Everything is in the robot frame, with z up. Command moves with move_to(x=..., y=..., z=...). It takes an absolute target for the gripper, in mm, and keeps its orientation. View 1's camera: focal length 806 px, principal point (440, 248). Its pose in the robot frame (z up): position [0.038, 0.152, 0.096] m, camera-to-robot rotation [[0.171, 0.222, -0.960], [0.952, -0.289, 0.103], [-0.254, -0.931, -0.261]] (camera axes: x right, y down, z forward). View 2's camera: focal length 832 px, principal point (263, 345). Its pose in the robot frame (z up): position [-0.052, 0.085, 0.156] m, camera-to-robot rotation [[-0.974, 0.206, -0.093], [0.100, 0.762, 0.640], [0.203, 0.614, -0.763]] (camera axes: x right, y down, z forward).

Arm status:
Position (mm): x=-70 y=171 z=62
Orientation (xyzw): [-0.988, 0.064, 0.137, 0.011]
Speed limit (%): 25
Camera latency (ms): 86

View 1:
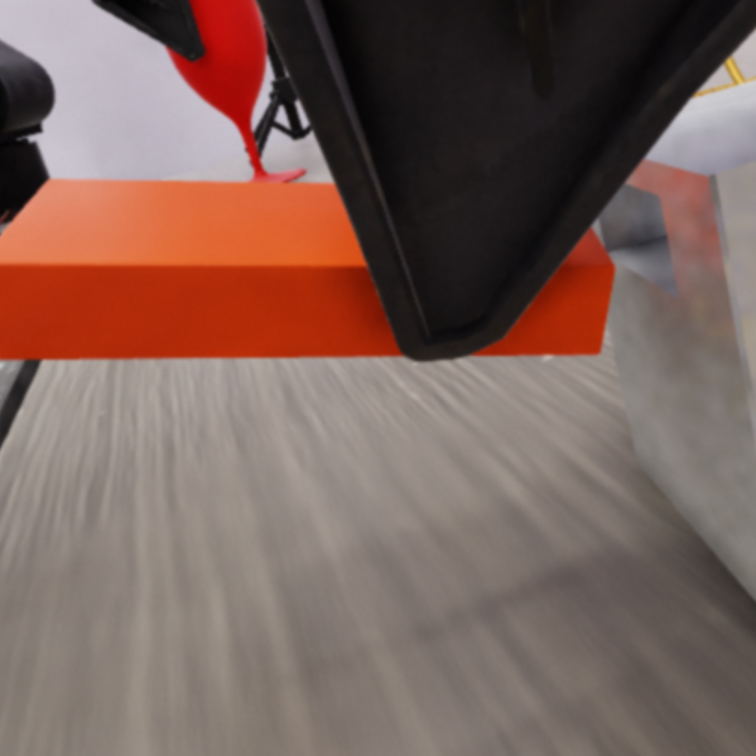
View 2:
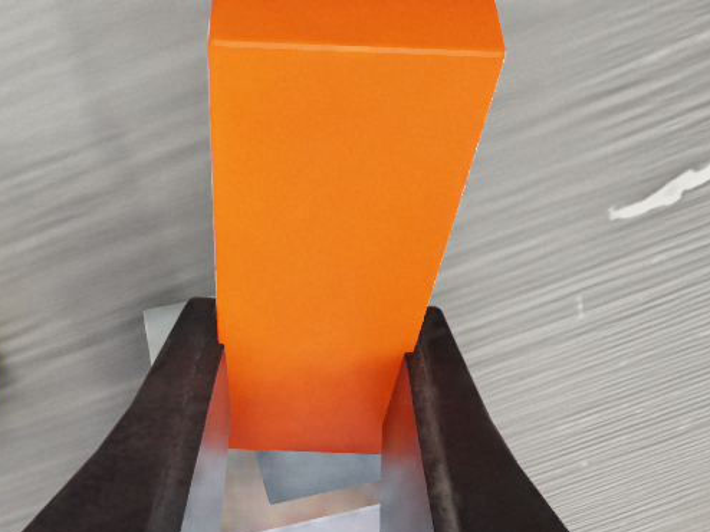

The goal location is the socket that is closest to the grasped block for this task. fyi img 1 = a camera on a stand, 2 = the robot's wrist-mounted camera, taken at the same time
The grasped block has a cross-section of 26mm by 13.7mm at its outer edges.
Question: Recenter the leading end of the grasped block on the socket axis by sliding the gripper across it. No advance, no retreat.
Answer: move_to(x=-75, y=171, z=63)
